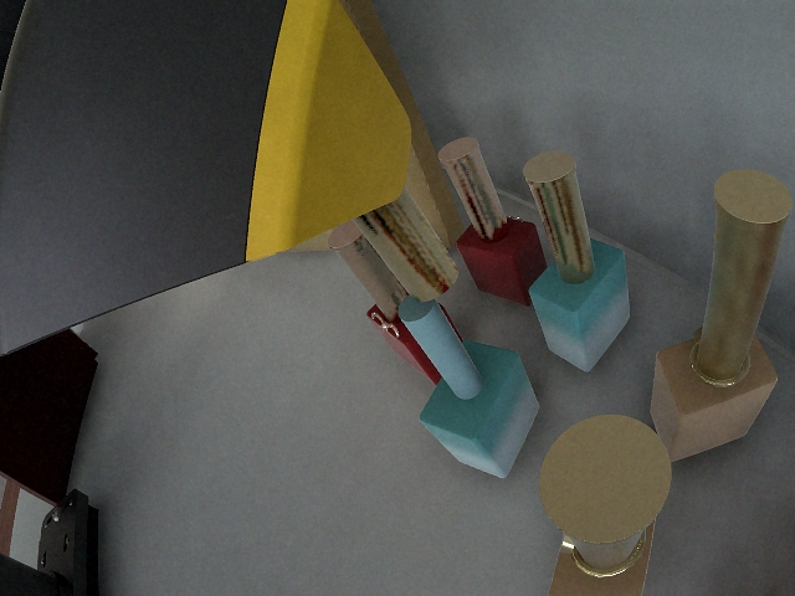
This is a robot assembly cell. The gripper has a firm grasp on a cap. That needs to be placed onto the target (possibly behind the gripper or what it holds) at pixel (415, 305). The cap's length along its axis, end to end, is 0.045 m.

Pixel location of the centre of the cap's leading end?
(434, 282)
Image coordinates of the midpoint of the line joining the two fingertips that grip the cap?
(385, 155)
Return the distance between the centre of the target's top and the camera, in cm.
9.5 cm
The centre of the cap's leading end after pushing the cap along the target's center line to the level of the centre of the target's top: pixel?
(438, 288)
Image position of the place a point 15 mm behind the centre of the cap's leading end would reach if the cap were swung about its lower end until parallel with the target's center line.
(406, 234)
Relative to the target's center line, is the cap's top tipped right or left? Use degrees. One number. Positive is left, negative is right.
4
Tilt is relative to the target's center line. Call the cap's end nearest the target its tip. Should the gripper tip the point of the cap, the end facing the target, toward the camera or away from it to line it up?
Away from it
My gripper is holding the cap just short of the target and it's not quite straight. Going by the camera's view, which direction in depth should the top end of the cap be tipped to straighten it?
Toward the camera
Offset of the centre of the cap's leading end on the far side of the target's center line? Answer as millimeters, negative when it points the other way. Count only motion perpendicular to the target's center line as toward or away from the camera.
0.9
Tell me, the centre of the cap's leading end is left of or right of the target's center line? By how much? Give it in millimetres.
6.5 mm right
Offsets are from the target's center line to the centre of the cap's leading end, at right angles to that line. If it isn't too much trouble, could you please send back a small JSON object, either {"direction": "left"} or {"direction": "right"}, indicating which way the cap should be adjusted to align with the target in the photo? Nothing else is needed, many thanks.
{"direction": "left"}
